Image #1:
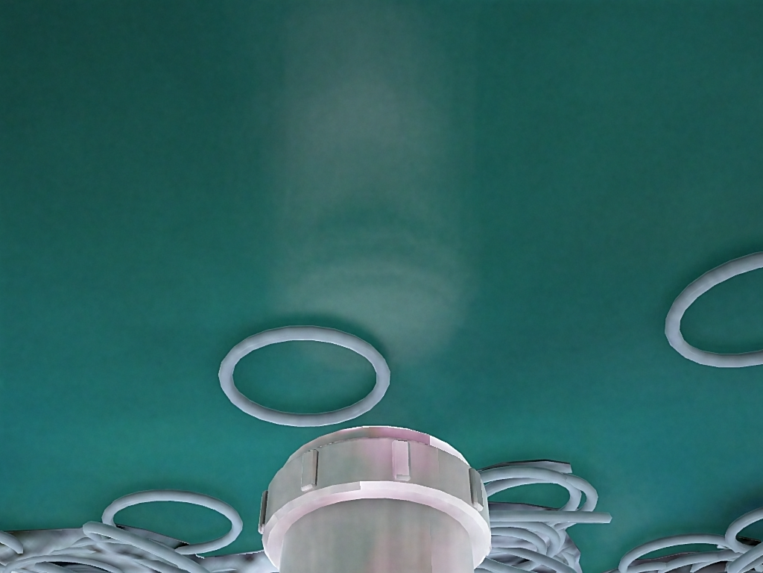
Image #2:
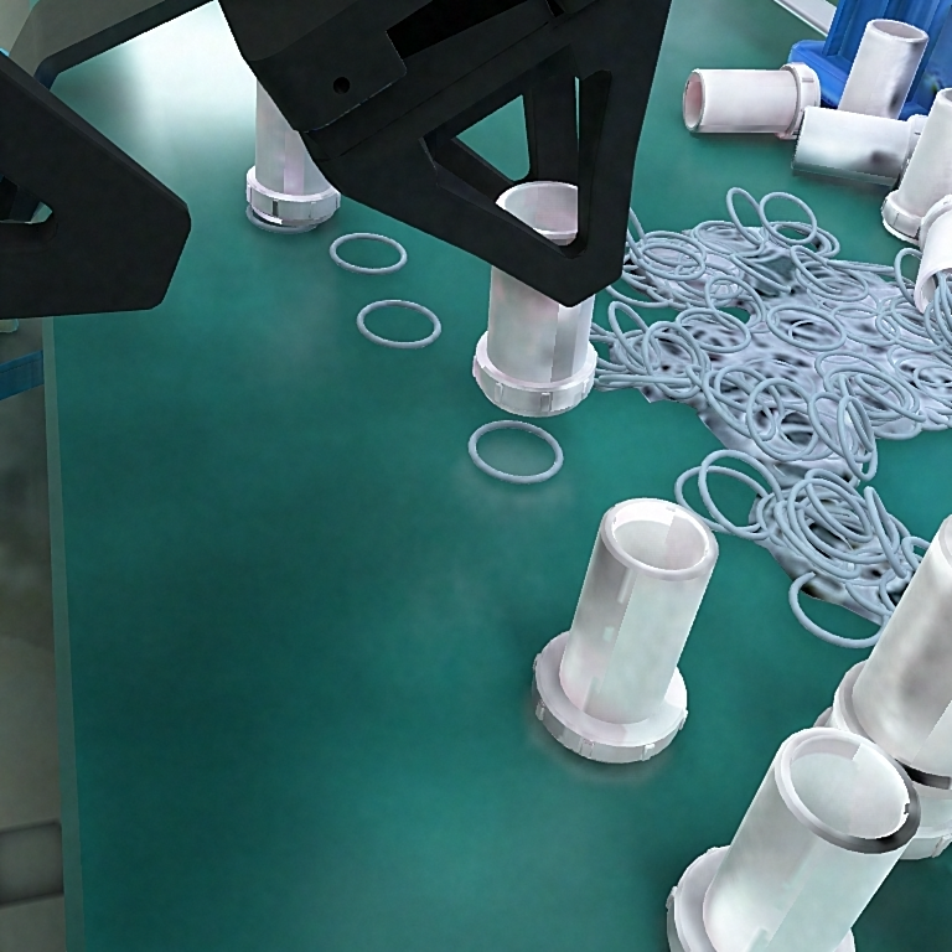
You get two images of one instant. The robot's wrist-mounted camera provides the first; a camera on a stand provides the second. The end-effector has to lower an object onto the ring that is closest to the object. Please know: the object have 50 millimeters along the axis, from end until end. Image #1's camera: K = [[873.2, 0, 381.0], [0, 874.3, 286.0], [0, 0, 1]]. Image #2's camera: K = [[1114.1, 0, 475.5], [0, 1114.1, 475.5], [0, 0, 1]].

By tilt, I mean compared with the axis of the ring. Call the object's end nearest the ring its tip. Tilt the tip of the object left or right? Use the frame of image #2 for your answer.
Left
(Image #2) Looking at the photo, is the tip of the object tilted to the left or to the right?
To the right.
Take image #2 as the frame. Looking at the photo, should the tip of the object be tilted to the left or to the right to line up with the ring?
To the left.
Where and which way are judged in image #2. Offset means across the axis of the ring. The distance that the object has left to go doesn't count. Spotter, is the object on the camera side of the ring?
No
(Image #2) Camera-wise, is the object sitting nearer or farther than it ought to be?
farther
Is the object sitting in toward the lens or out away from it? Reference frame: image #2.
out
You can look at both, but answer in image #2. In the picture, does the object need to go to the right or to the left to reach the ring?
It needs to go to the left.
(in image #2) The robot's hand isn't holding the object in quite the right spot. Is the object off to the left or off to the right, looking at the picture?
It's off to the right.
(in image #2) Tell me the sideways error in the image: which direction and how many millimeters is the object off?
Right, 0.9 mm
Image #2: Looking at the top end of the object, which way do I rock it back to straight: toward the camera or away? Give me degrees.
Away from the camera, 4°
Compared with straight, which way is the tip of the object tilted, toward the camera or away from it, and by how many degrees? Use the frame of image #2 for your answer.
Away from the camera, 4°
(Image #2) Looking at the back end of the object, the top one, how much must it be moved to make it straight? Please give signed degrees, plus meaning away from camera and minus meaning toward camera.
+4°
